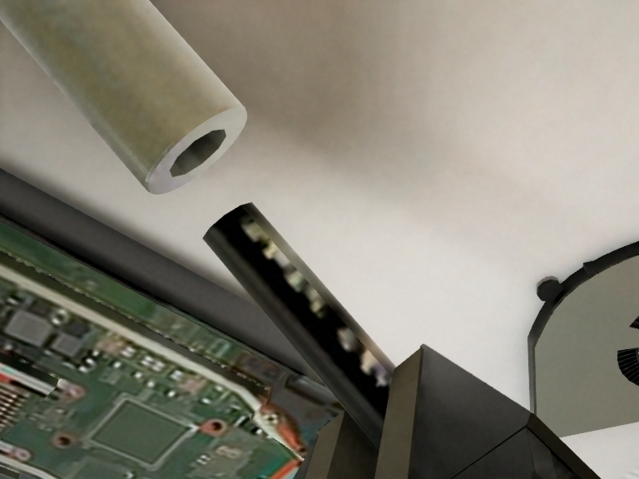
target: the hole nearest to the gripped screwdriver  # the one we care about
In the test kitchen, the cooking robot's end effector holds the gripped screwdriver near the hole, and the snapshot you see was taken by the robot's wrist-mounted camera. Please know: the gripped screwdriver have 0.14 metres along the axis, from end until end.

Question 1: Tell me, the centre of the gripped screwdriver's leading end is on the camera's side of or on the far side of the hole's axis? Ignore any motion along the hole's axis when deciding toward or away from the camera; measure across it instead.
Far side

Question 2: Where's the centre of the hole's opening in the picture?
[199, 152]

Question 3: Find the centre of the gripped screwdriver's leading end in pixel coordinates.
[227, 220]

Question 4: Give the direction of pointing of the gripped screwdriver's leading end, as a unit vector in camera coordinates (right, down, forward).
[-0.66, -0.75, 0.09]

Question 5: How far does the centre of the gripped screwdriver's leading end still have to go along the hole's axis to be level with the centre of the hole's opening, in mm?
11 mm

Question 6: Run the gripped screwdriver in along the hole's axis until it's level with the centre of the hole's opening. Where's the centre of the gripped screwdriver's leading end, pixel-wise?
[184, 170]

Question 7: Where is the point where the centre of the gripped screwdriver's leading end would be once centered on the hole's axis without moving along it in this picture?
[243, 202]

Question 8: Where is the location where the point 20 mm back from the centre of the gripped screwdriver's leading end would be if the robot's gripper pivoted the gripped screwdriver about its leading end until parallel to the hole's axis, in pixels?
[309, 314]
